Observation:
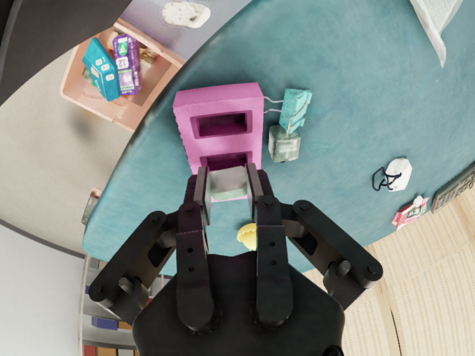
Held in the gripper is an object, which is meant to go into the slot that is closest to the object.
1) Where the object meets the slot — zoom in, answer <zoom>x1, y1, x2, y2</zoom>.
<zoom>190, 130, 290, 230</zoom>
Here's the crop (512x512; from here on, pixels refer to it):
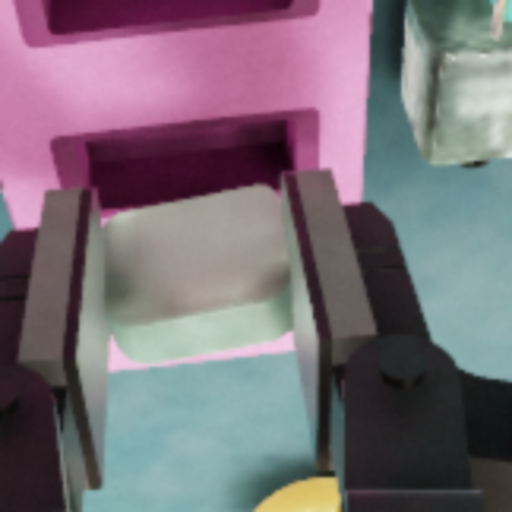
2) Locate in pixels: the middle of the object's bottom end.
(194, 220)
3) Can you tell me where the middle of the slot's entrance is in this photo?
(188, 166)
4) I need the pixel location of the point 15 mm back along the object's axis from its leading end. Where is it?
(201, 298)
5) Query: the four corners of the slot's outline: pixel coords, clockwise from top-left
(74, 143), (295, 118), (296, 188), (90, 212)
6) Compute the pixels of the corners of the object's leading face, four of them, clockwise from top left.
(101, 216), (273, 181), (284, 224), (119, 257)
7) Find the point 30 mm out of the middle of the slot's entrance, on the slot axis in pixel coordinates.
(205, 328)
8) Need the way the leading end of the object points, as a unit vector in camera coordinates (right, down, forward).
[-0.10, -0.75, 0.66]
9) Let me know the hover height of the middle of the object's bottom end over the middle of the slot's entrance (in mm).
8
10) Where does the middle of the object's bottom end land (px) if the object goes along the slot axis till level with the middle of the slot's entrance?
(189, 179)
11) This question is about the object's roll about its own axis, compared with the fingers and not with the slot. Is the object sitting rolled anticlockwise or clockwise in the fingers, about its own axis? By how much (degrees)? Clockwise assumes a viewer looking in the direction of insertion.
9° anticlockwise
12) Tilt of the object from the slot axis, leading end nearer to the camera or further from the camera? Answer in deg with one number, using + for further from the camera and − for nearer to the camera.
2
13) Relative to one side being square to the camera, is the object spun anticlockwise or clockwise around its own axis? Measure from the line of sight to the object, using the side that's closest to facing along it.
anticlockwise
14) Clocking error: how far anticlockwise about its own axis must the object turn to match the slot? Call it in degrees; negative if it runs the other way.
-8
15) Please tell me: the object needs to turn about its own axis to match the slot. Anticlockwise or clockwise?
clockwise
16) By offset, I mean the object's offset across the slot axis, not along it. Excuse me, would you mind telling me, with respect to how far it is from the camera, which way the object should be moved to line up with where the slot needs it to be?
Nearer the camera
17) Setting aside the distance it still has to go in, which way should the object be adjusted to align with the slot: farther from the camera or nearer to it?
Nearer
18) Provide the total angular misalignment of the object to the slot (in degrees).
3
